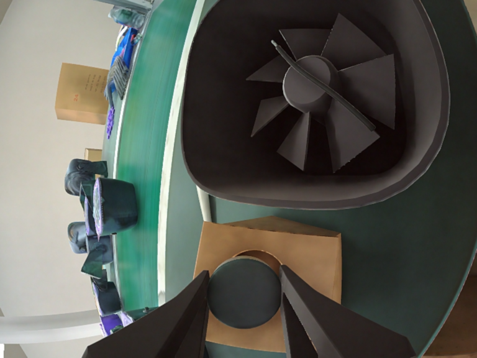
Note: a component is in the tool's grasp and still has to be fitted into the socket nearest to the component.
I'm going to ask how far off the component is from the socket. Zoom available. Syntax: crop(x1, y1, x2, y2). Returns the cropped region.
crop(170, 208, 320, 358)
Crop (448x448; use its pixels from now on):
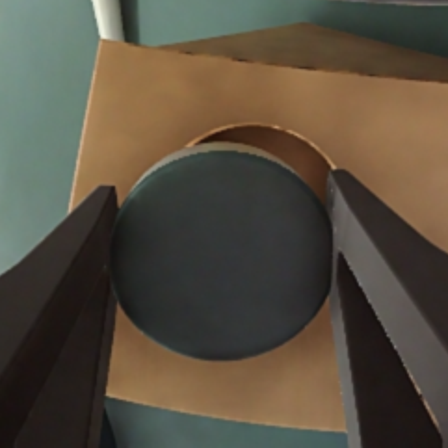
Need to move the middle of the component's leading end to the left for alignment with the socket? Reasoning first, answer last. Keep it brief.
Leading end at [220, 240], socket at [249, 221]
Gap along the axis ≈ 7.5 mm
Pushed straight in, it lands at [223, 235]
Its miss has a component of 26.1 px to the left
Scale that way ≈ 5.05 px/mm
Offset = 26.1 / 5.05 = 5.2 mm
=> no
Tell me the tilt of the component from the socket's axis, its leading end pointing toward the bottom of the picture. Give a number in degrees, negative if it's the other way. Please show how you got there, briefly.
Leading end at [220, 240]
10 mm back along its center line: [221, 254]
If it were straight, that would be at [216, 247]
The difference has a component of 6.9 px toward the bottom of the picture
At about 5.5 px/mm, that's 6.9 / 5.5 = 1.3 mm
Its back end leans asin(1.3 / 10) = 7° that way, so its leading end points toward the top of the picture
=> -7
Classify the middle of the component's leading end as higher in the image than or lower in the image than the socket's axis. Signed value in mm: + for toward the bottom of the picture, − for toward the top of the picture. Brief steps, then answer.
Leading end at [220, 240], socket at [249, 221]
Gap along the axis ≈ 7.5 mm
Pushed straight in, it lands at [223, 235]
Its miss has a component of 14.0 px toward the bottom of the picture
Scale that way ≈ 4.82 px/mm
Offset = 14.0 / 4.82 = 2.9 mm
=> 2.9
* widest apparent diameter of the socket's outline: 202 px
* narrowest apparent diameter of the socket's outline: 192 px
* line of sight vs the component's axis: 15°
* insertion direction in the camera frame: [0.10, 0.37, 0.92]
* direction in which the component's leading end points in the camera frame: [0.01, 0.25, 0.97]
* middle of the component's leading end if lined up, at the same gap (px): [248, 225]
